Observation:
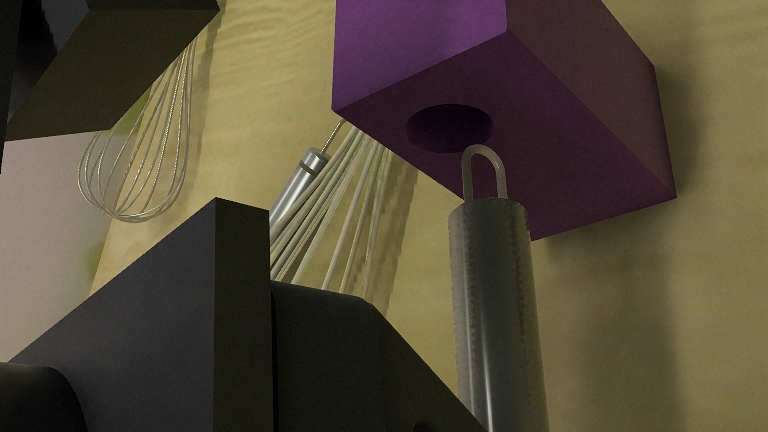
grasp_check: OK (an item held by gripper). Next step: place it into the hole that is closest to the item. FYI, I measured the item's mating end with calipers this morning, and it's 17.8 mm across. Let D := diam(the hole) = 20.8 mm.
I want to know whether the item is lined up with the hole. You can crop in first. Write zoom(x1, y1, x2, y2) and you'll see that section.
zoom(370, 20, 760, 410)
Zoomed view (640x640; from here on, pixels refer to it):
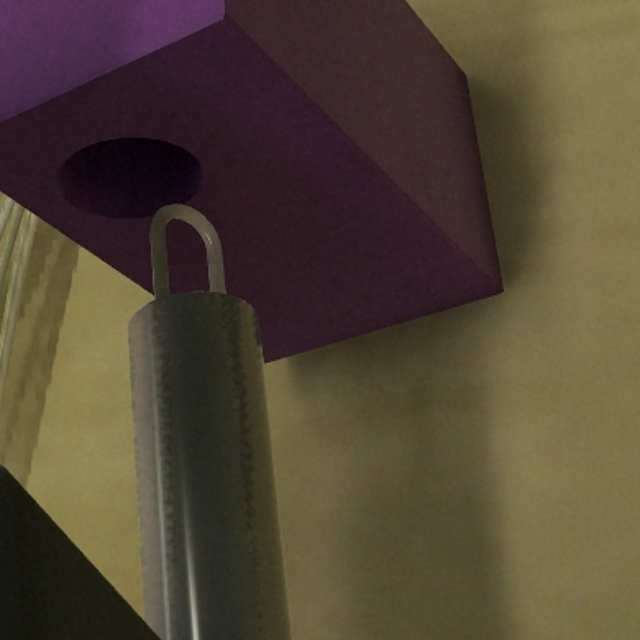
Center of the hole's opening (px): (129, 180)
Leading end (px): (183, 206)
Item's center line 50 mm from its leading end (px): (210, 543)
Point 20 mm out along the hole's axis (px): (133, 304)
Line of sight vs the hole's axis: 57 degrees
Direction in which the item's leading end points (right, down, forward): [-0.01, -0.88, 0.47]
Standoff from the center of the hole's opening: 2.6 mm
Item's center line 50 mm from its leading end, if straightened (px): (201, 544)
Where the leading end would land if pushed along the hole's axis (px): (182, 190)
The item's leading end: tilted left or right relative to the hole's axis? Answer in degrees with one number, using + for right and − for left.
-1
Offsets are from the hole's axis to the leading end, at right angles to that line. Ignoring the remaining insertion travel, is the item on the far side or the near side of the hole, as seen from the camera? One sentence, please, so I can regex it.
It is on the far side.
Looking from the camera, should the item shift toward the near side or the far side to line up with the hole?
Near side
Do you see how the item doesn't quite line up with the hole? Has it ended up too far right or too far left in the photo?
It's ended up too far right.
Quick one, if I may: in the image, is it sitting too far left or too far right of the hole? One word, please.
right
